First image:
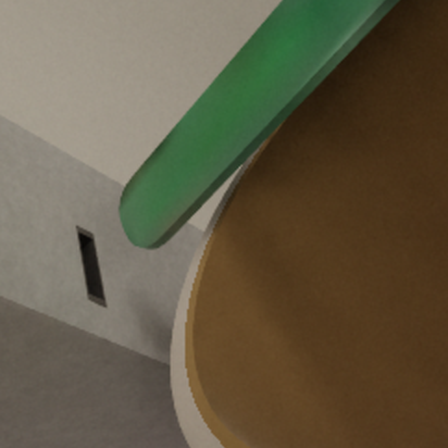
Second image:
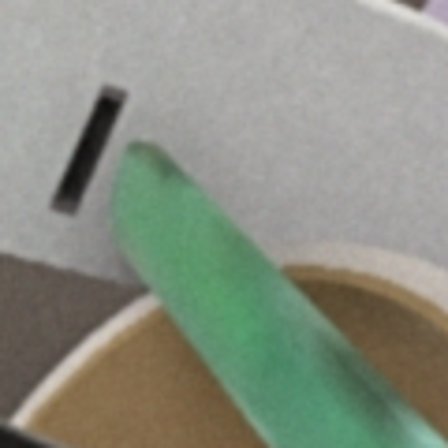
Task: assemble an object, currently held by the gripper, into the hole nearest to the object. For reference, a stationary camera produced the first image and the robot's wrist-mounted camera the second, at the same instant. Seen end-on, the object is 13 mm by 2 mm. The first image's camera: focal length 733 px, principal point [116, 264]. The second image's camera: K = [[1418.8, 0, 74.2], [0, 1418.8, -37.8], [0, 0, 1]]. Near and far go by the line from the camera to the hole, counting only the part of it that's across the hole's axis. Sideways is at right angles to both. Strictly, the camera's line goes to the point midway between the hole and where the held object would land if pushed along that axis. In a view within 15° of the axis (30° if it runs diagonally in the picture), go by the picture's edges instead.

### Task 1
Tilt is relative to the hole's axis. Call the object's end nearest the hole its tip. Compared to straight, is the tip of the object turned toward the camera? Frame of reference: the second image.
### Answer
No

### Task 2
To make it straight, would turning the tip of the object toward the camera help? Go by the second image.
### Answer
Yes

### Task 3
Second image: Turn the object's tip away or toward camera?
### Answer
toward

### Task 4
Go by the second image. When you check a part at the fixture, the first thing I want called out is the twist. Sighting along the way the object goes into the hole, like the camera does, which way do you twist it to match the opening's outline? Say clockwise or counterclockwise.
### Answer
clockwise
